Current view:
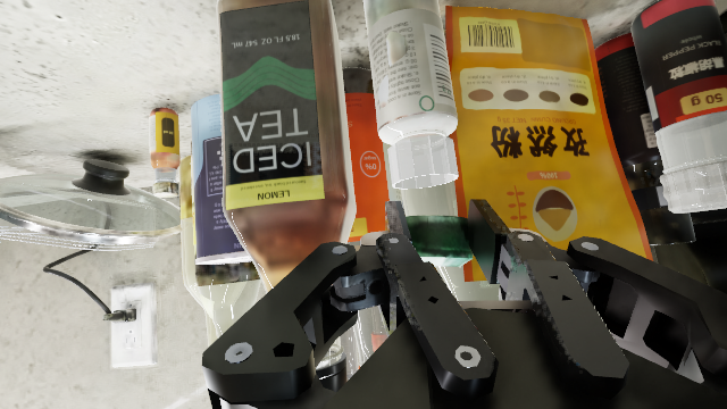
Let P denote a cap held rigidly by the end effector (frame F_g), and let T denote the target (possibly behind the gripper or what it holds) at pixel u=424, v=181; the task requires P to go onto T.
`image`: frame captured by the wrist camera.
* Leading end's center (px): [430, 219]
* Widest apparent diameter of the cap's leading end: 79 px
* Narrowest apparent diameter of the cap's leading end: 9 px
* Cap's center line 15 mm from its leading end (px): [430, 249]
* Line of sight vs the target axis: 79°
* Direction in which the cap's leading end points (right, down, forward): [0.01, -0.99, 0.15]
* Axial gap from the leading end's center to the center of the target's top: 19.2 mm
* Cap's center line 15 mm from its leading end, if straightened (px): [434, 249]
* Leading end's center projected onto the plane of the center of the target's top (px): [425, 182]
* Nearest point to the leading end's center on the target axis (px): [429, 219]
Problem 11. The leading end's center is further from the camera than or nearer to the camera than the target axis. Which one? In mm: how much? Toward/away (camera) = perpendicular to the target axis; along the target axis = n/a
Can't tell exactly from this view: probably between 10.0 mm nearer and 3.0 mm further. A closer look or another angle would help.
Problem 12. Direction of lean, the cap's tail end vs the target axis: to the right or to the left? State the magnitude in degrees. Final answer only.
7° left
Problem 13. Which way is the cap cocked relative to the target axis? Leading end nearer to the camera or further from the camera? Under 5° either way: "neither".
neither
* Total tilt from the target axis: 7°
